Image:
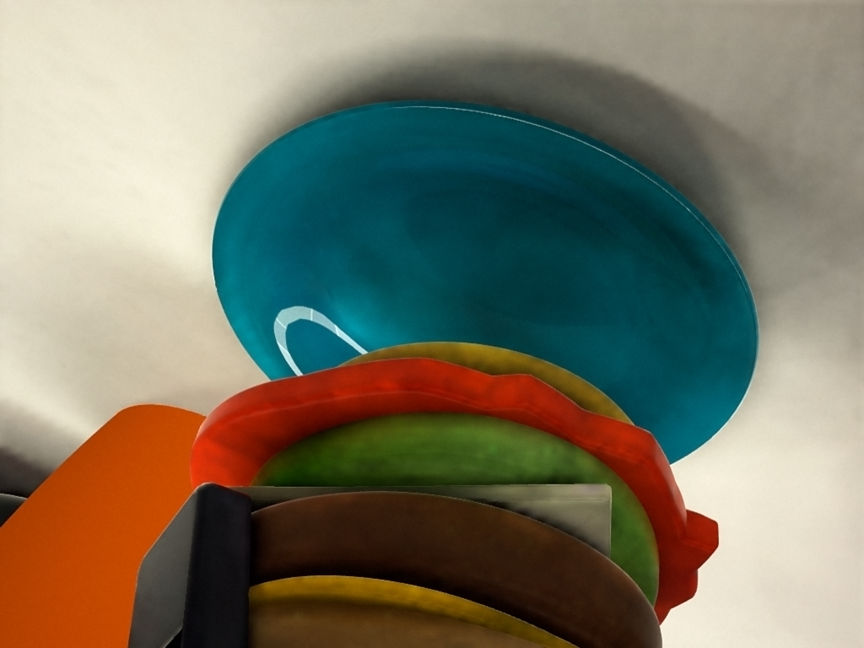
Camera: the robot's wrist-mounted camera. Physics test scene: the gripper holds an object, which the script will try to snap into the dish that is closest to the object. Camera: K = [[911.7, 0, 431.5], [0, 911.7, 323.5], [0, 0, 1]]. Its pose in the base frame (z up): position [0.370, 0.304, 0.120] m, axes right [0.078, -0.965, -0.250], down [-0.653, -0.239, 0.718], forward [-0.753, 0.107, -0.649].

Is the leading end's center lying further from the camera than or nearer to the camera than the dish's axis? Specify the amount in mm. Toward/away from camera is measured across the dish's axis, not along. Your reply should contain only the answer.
further, 4.7 mm

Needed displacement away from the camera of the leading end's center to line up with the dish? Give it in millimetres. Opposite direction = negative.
-4.7

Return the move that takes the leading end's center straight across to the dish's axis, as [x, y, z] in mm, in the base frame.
[5.0, 5.1, 0.0]

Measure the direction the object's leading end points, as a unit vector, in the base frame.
[-0.01, 0.09, -1.00]

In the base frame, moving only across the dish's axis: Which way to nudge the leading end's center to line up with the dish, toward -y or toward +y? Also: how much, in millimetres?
+y, 5.1 mm

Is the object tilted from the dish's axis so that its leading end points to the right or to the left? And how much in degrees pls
left, 5°

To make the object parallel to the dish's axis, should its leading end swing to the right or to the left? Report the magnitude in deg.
right, 5°

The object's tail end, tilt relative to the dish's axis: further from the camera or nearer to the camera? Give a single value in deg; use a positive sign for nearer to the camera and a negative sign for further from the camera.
1

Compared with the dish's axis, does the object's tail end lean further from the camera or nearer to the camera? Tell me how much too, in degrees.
nearer, 1°

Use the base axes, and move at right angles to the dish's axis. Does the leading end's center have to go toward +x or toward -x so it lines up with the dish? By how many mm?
+x, 5.0 mm
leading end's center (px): [467, 450]
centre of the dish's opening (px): [468, 336]
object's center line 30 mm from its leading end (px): [439, 615]
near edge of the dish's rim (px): [522, 140]
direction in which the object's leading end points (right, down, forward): [0.17, -0.73, 0.66]
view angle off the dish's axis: 50°
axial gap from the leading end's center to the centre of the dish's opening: 20.6 mm
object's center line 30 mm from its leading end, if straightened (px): [422, 611]
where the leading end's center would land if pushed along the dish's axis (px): [492, 360]
